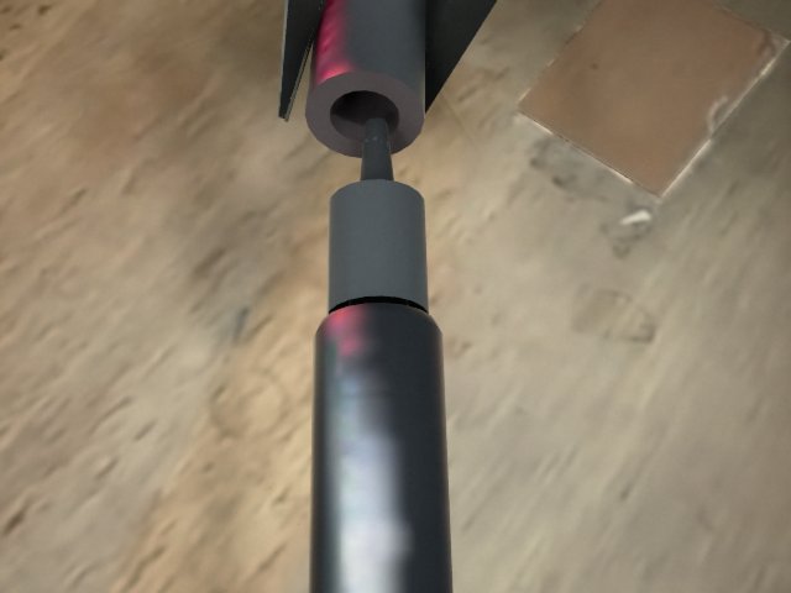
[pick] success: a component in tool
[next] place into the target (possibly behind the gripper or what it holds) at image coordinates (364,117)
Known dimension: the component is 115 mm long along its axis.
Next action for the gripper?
Tilt the component's tail end 3° left and 8° toward the camera, pivoting on its leading end. Then push it straight in.
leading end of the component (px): [376, 123]
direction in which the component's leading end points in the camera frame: [-0.02, -0.90, 0.44]
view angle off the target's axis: 44°
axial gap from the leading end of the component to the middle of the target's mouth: 1.3 mm
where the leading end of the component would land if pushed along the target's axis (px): [376, 115]
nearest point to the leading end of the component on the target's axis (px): [364, 124]
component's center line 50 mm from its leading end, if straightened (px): [355, 494]
